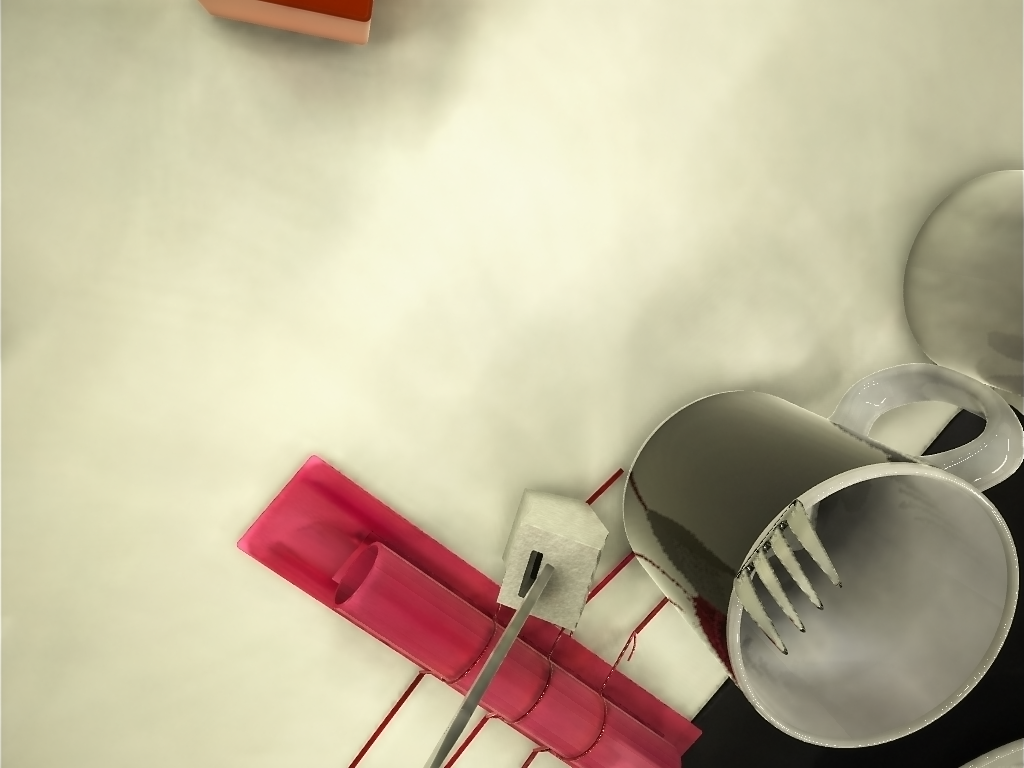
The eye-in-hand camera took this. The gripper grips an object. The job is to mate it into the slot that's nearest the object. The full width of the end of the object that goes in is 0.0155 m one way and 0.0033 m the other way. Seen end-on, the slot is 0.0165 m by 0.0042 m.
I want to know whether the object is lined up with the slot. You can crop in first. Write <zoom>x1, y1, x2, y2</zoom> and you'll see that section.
<zoom>480, 540, 600, 660</zoom>
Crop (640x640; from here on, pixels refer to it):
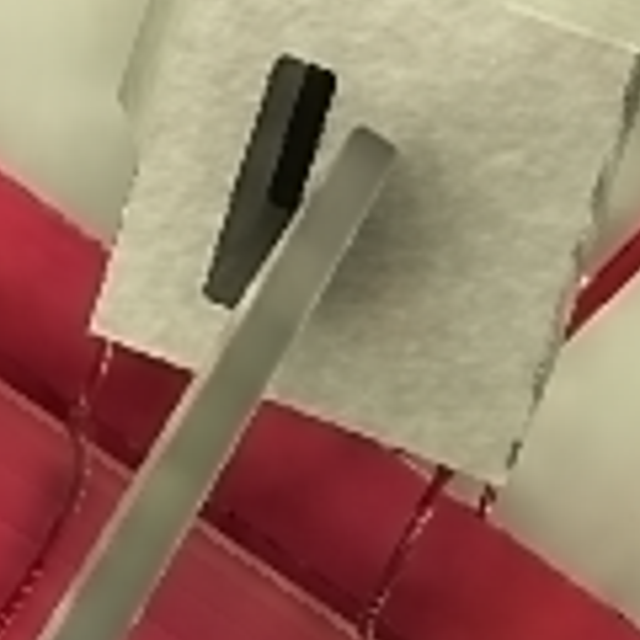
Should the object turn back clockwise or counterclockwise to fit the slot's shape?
counterclockwise
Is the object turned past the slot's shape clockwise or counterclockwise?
clockwise
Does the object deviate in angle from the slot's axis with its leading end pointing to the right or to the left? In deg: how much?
Left, 1°
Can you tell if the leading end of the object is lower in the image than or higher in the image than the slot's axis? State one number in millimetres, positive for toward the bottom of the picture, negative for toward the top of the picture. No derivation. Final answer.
1.7
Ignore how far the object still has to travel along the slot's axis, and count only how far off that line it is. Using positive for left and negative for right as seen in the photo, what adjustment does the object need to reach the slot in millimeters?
+3.5 mm
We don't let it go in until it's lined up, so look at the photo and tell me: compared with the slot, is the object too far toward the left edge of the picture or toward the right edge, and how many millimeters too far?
Toward the right edge, 3.5 mm
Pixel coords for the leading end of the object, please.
(324, 219)
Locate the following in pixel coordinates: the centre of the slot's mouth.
(269, 186)
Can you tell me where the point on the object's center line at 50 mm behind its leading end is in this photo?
(163, 495)
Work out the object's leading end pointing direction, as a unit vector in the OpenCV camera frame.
[0.20, -0.06, 0.98]
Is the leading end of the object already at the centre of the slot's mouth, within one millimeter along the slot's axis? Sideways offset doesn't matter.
Yes
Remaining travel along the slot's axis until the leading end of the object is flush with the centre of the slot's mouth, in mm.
0.5 mm
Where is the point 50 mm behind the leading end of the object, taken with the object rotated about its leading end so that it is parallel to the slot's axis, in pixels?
(151, 497)
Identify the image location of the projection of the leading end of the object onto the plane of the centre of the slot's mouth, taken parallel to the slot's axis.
(325, 216)
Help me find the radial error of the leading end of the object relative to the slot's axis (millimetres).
3.9 mm
